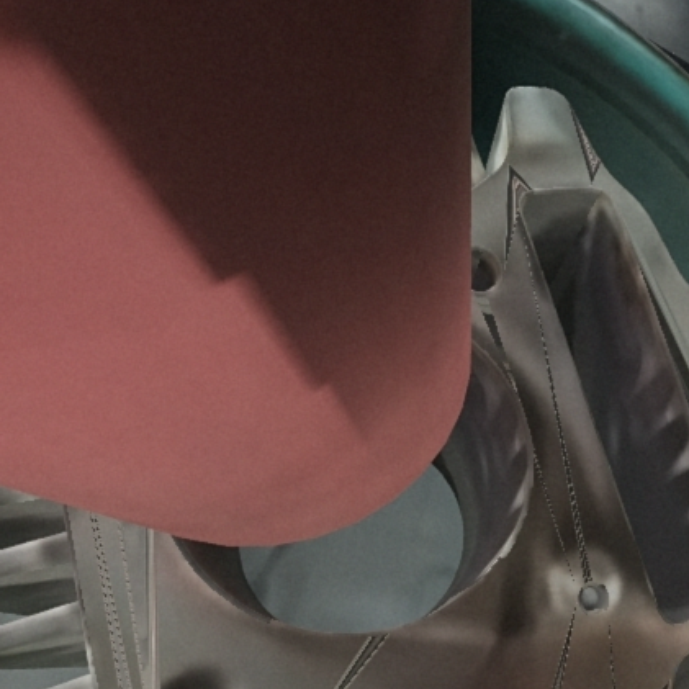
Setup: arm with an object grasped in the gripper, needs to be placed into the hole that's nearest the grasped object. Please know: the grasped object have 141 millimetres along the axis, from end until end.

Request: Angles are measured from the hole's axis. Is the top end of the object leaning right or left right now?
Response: Left
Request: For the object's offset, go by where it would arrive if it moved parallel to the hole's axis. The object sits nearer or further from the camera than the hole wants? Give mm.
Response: Further, 9.9 mm.
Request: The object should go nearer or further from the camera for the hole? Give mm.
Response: Nearer, 9.9 mm.
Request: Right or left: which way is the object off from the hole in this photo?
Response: It's off to the left.
